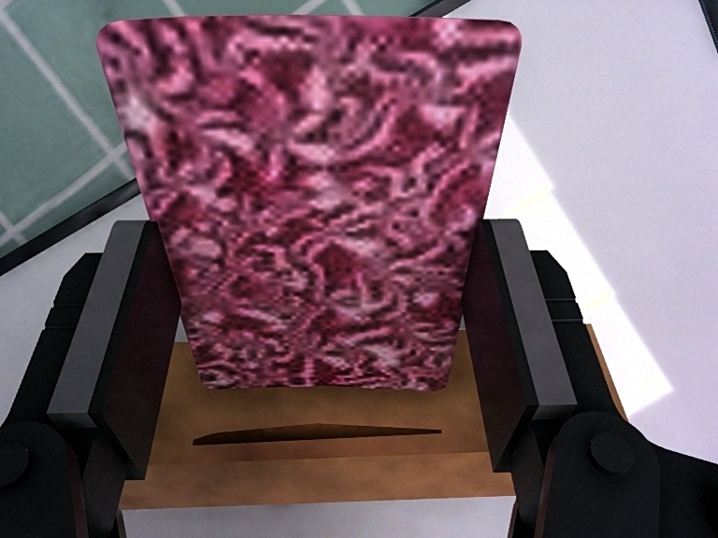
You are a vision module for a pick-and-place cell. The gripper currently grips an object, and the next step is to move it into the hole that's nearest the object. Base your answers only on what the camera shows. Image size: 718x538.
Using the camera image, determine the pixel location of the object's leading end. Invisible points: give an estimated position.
(325, 388)
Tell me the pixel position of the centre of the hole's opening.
(316, 431)
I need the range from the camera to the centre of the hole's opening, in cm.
14.1 cm
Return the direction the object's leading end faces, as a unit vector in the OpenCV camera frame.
[-0.02, 0.71, 0.71]
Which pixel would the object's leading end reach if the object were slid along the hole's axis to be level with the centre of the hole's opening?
(328, 404)
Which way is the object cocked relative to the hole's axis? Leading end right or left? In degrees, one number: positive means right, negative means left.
-4
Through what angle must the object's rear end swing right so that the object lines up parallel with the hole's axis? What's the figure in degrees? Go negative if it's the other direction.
-4
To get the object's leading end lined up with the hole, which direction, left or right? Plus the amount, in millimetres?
3.8 mm left
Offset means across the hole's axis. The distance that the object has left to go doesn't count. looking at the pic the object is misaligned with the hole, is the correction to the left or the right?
to the left
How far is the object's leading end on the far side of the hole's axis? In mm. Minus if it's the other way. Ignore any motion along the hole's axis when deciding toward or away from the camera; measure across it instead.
6.3
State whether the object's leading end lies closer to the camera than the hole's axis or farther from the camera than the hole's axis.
Farther
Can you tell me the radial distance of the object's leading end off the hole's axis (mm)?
7.4
